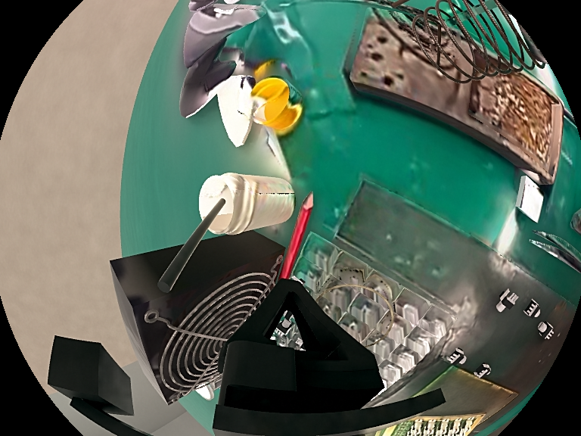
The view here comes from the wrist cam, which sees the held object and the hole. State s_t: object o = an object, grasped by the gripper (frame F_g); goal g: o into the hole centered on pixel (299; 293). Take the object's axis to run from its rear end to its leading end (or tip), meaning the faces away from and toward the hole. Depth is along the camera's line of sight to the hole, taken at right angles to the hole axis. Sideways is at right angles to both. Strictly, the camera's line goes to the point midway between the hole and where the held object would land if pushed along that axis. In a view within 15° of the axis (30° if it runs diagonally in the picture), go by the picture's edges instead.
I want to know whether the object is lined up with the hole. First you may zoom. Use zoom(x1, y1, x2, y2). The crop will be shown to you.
zoom(250, 230, 360, 340)
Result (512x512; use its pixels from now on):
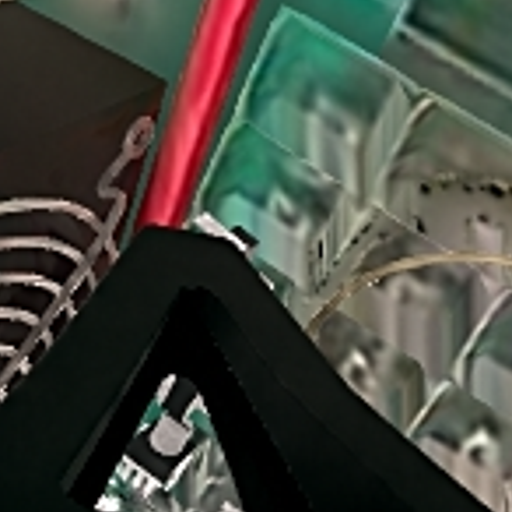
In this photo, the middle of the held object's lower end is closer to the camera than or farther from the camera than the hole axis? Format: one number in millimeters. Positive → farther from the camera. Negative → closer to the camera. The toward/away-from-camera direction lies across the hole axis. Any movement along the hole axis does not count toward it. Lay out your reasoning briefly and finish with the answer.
Leading end at [238, 254], hole at [230, 294]
Gap along the axis ≈ 3.8 mm
Pushed straight in, it lands at [249, 246]
Its miss has a component of 45.8 px closer to the camera
Scale that way ≈ 4.9 px/mm
Offset = 45.8 / 4.9 = 9.3 mm
=> -9.3
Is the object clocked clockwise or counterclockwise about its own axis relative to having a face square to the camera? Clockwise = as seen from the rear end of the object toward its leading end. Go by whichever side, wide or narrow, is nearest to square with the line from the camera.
Counterclockwise
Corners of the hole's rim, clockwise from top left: [194, 214], [311, 293], [266, 371], [157, 294]
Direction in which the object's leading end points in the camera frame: [0.62, -0.13, 0.77]
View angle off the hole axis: 39°
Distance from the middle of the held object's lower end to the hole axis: 10.2 mm
